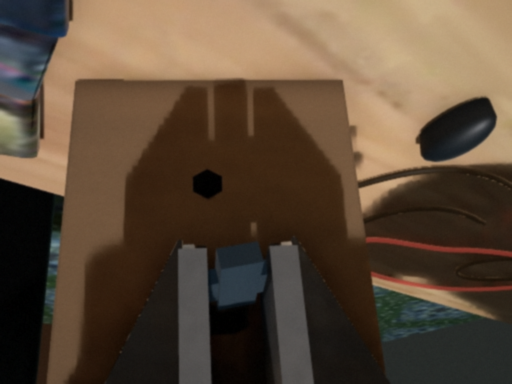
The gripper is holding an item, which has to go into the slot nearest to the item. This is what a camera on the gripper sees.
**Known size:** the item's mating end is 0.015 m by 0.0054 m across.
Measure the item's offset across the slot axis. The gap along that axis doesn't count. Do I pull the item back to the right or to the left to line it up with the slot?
left

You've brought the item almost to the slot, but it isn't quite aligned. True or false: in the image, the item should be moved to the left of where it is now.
True

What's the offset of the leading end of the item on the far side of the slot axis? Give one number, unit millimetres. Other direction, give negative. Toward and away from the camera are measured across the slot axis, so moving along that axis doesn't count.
2.8

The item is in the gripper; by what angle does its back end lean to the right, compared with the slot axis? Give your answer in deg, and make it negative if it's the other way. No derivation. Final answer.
0

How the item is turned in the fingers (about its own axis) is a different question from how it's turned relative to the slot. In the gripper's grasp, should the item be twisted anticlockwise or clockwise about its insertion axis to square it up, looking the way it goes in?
Clockwise

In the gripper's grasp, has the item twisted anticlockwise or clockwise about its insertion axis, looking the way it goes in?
Anticlockwise

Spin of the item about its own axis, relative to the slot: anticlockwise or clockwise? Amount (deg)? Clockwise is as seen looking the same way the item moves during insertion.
Anticlockwise, 10 deg

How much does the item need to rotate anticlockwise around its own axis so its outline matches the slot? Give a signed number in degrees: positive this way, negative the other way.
-10

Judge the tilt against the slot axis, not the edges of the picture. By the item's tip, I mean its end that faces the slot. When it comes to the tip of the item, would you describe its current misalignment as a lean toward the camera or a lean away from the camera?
Toward

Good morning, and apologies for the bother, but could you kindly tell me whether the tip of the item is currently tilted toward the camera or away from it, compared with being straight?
Toward

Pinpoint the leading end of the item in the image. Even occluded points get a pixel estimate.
(234, 296)

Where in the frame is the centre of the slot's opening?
(210, 316)

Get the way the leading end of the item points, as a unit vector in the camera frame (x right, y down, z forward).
[-0.07, 0.53, 0.85]

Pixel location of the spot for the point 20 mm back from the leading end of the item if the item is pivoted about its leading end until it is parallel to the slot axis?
(237, 269)

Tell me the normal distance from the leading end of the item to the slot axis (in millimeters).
6.2 mm
